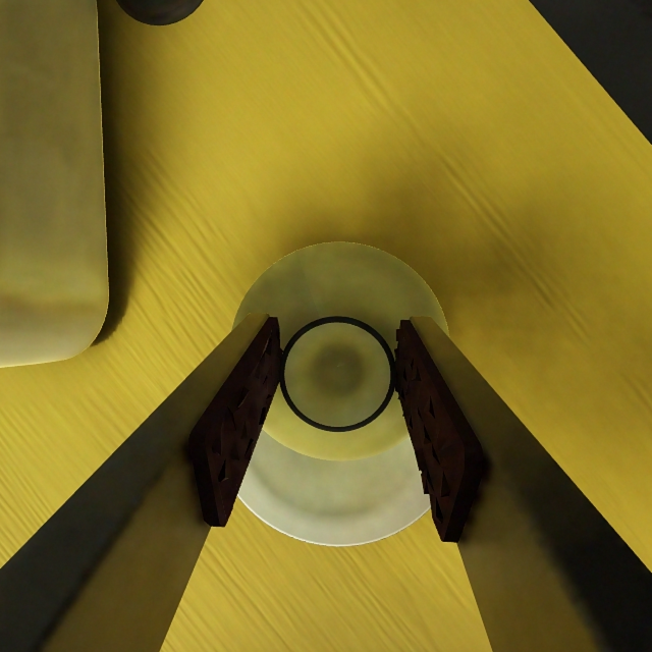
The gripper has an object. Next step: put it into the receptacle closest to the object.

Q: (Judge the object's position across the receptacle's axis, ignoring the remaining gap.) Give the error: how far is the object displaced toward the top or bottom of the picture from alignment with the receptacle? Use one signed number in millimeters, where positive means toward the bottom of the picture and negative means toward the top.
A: -23.3 mm
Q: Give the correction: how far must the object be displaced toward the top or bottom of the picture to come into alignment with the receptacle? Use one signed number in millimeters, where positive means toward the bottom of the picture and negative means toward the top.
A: +23.3 mm
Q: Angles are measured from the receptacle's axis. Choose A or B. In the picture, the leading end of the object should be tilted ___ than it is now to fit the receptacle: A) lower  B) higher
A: A
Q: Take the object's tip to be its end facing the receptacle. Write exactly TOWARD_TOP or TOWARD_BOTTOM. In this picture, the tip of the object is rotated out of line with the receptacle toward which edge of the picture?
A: TOWARD_TOP
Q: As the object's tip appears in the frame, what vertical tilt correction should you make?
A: Tip tilted down
